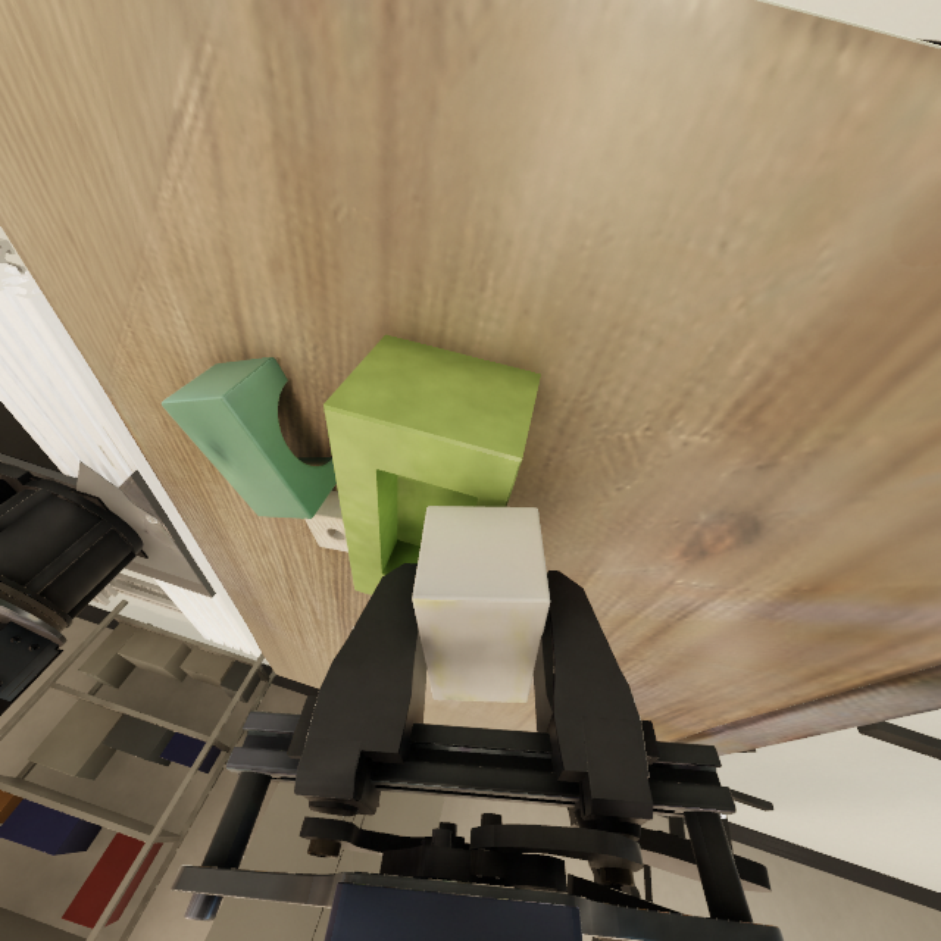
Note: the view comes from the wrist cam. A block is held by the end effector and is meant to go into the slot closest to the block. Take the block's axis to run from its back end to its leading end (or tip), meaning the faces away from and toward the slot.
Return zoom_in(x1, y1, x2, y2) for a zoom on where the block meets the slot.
zoom_in(220, 280, 740, 800)
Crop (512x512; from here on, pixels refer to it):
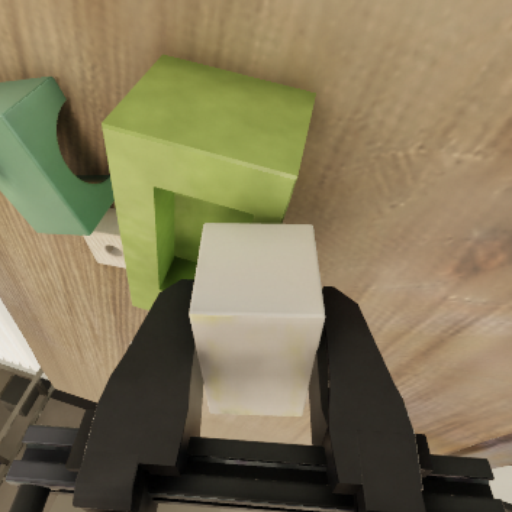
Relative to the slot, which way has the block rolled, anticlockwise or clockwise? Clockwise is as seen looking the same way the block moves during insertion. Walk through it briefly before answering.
Across its leading end, its midline runs from [211, 285] to [303, 287]
Matched to the slot, that would run from [211, 281] to [302, 291]
So it's rolled about 9° anticlockwise
=> anticlockwise
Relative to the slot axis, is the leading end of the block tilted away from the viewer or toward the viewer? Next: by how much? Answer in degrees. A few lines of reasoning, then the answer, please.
Leading end at [257, 286]
20 mm back along its center line: [256, 345]
If it were straight, that would be at [242, 344]
The difference has a component of 2.8 px toward the viewer
At about 1.44 px/mm, that's 2.8 / 1.44 = 1.9 mm
Its back end leans asin(1.9 / 20) = 5° that way, so its leading end points away from the viewer
=> away, 5 degrees
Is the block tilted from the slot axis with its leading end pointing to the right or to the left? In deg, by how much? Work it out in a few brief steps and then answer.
Leading end at [257, 286]
20 mm back along its center line: [256, 345]
If it were straight, that would be at [242, 344]
The difference has a component of 13.1 px to the right
At about 3.44 px/mm, that's 13.1 / 3.44 = 3.8 mm
Its back end leans asin(3.8 / 20) = 11° that way, so its leading end points to the left
=> left, 11 degrees
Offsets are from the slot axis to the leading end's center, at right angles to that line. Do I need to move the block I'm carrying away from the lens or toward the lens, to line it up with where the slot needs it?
I need to move it away from the lens.
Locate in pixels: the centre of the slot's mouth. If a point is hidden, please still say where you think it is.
[198, 258]
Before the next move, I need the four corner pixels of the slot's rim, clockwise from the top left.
[153, 186], [254, 214], [231, 311], [159, 289]
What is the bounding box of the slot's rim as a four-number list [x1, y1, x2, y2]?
[153, 186, 254, 311]
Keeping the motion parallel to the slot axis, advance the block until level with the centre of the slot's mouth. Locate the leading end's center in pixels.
[261, 271]
